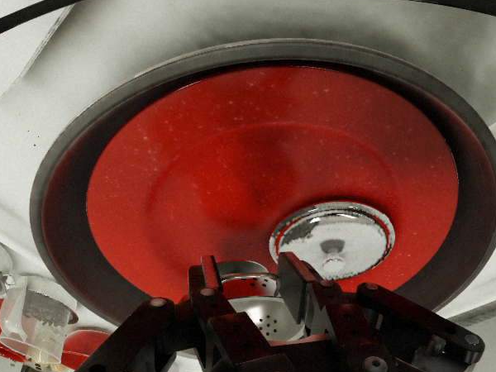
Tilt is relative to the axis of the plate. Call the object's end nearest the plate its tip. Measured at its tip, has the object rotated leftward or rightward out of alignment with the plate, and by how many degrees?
Leftward, 9°
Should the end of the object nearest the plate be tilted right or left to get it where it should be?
right
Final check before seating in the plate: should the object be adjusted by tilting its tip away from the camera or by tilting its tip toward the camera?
It should be adjusted by tilting its tip 2° toward the camera.
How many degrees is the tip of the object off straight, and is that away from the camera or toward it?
2°, away from the camera
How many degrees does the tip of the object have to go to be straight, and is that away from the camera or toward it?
2°, toward the camera
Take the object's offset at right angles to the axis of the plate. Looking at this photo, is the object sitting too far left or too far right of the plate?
It's sitting too far left.
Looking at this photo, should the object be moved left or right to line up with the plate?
It should be moved right.
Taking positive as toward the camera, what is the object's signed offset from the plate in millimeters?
-19.9 mm
